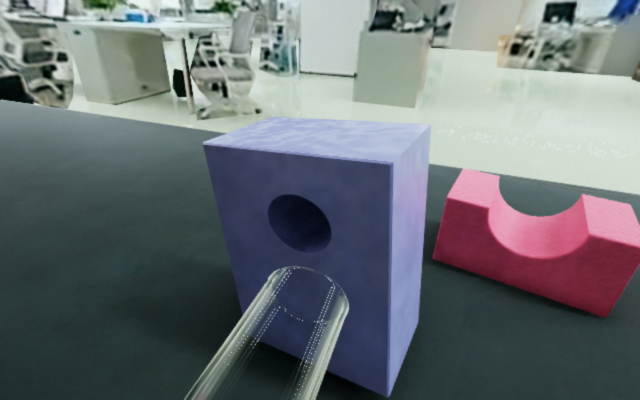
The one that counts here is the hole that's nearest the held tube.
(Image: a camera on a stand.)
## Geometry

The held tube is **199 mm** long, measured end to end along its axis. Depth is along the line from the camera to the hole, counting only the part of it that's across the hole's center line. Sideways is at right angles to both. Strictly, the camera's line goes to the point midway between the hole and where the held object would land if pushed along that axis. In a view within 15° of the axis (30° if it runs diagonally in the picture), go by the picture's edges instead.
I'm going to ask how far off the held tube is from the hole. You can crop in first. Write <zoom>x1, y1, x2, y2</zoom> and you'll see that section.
<zoom>100, 60, 440, 400</zoom>
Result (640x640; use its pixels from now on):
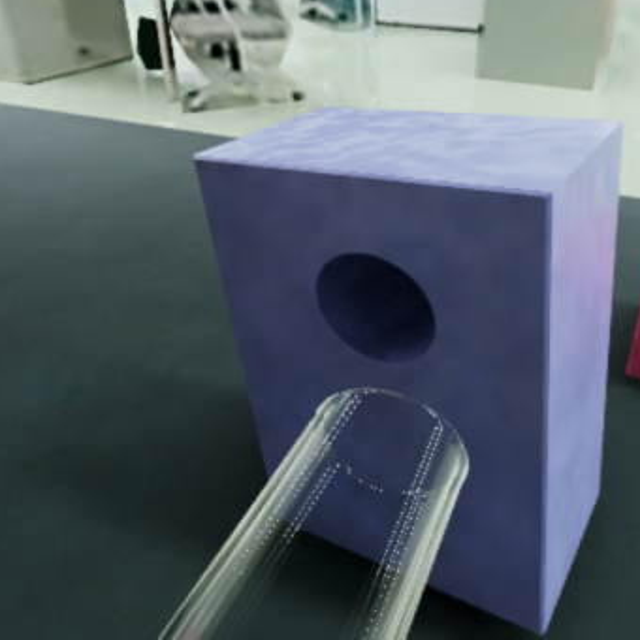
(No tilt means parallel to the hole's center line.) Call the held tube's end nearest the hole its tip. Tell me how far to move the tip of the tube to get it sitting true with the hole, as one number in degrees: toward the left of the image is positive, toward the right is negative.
-8°
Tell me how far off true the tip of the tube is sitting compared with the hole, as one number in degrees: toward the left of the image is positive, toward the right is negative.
8°
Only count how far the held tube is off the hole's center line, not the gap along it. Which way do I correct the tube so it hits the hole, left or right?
left
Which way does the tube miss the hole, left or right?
right
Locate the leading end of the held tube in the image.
(390, 442)
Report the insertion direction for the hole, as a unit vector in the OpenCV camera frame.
[0.49, -0.41, 0.77]
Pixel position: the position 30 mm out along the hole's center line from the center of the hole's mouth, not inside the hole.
(233, 430)
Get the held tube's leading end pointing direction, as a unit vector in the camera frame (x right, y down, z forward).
[0.33, -0.45, 0.83]
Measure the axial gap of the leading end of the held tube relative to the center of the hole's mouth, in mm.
17 mm
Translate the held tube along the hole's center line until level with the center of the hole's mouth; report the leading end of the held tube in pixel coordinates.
(450, 369)
